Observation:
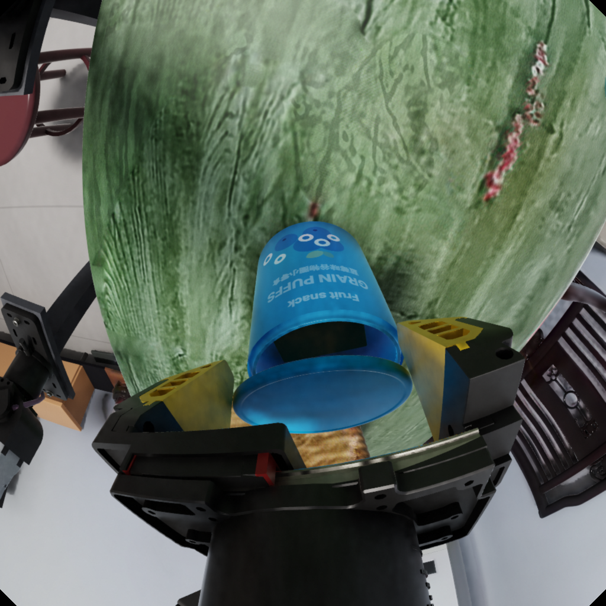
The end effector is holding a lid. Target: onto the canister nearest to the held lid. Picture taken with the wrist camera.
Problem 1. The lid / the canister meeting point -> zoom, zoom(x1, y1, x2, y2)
zoom(170, 200, 460, 490)
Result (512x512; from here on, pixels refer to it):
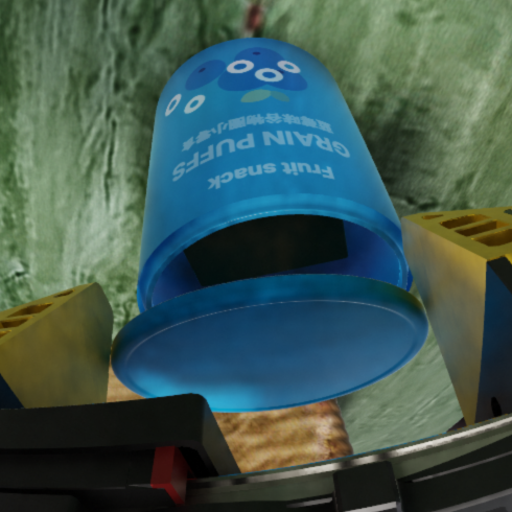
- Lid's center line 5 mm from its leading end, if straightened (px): [272, 367]
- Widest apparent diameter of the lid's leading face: 316 px
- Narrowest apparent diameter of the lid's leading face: 123 px

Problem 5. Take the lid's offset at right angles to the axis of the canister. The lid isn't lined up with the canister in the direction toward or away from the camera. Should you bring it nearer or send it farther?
Nearer

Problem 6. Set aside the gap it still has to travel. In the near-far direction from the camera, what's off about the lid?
It's too far from the camera.
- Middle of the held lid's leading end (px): [271, 354]
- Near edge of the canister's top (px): [267, 211]
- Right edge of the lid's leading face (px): [422, 329]
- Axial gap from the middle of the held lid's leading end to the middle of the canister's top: 16.8 mm
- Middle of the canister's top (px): [279, 307]
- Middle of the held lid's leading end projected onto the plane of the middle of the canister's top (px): [265, 312]

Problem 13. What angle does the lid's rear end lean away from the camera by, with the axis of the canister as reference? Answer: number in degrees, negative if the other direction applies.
9

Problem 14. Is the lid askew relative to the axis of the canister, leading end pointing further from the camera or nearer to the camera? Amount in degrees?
9° nearer
